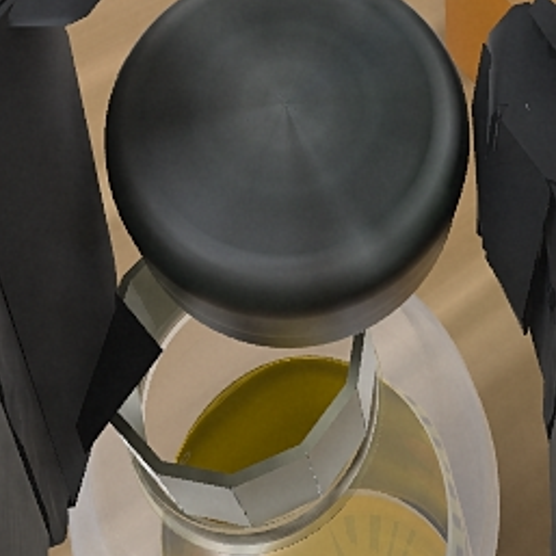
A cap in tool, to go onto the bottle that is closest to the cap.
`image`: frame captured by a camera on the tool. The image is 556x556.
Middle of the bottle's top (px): (231, 328)
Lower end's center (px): (292, 169)
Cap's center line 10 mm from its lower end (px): (289, 138)
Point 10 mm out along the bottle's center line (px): (216, 293)
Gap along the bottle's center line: 17 mm
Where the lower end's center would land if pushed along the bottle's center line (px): (308, 237)

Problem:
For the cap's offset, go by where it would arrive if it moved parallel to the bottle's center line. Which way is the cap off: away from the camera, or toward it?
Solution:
away

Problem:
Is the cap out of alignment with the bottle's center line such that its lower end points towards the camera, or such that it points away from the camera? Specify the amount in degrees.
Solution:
13 deg away

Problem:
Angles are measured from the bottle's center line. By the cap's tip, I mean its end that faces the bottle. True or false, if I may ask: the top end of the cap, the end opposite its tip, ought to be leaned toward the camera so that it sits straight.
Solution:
False
